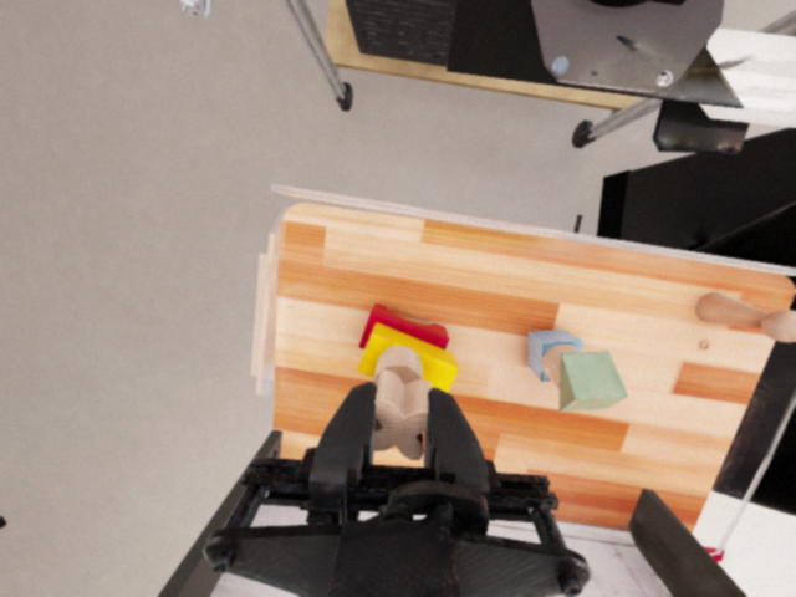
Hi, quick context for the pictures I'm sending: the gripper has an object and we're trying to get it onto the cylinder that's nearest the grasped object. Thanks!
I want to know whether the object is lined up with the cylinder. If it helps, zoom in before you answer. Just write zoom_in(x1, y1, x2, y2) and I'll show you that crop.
zoom_in(350, 320, 490, 460)
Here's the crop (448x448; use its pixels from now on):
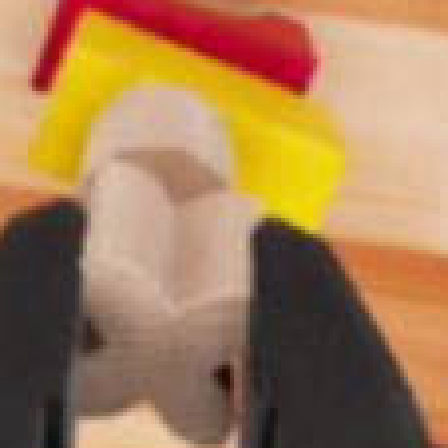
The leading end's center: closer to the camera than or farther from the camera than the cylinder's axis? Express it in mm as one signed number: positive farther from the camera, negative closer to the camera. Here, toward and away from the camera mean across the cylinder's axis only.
-6
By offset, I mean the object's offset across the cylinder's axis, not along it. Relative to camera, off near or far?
Near
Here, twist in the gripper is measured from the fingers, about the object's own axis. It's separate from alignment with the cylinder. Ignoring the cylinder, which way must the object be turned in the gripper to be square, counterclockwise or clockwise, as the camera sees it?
It must be turned counterclockwise in the gripper.
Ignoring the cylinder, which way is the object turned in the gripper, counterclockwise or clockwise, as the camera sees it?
It's turned clockwise in the gripper.
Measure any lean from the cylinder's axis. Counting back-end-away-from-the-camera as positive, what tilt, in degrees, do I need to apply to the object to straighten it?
-5 degrees
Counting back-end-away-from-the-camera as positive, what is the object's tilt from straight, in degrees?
5 degrees
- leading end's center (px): (163, 247)
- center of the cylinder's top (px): (153, 220)
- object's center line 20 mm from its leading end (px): (159, 334)
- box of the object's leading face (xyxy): [65, 155, 265, 333]
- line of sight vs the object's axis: 34 deg
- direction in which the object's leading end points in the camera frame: [0.03, -0.29, 0.96]
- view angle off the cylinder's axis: 28 deg
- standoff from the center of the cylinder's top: 20 mm
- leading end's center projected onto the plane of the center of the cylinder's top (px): (166, 188)
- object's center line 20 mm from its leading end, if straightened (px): (158, 323)
